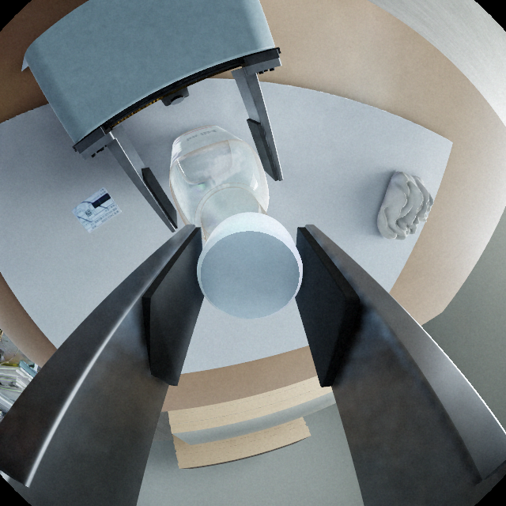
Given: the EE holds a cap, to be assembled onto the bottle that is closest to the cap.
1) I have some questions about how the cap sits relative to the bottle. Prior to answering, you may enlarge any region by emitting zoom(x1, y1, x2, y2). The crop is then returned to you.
zoom(180, 160, 350, 330)
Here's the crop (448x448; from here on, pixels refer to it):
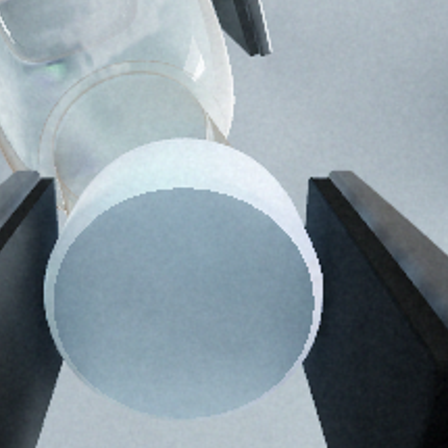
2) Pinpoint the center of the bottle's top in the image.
(160, 204)
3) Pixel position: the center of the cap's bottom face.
(184, 253)
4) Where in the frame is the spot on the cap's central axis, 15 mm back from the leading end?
(183, 295)
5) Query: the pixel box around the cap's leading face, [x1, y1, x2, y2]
[69, 138, 300, 352]
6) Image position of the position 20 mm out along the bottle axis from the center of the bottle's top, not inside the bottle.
(193, 275)
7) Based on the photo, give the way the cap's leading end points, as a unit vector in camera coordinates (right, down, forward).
[0.00, -0.38, 0.93]
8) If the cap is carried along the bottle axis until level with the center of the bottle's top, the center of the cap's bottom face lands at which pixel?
(161, 205)
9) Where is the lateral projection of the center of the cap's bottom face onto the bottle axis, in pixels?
(182, 252)
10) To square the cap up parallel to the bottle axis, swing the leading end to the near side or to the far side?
near side
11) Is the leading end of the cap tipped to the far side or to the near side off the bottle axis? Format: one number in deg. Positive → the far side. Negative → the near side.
21
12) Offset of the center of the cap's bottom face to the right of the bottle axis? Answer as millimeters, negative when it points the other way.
0.2
